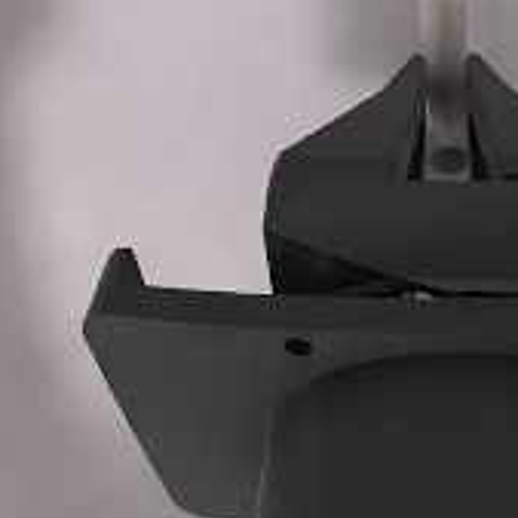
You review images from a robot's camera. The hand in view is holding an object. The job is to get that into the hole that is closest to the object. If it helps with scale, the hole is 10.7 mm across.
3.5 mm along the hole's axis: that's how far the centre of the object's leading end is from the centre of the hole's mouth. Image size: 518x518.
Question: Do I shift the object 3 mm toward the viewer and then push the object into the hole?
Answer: Yes. It's already straight, so go ahead.
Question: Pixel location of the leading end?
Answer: (448, 142)
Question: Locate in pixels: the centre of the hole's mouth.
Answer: (449, 160)
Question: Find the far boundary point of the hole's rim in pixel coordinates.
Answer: (448, 146)
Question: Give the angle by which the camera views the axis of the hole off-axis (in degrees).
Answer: 49°
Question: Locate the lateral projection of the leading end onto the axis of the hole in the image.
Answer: (448, 149)
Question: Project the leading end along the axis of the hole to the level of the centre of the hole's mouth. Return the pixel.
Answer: (448, 153)
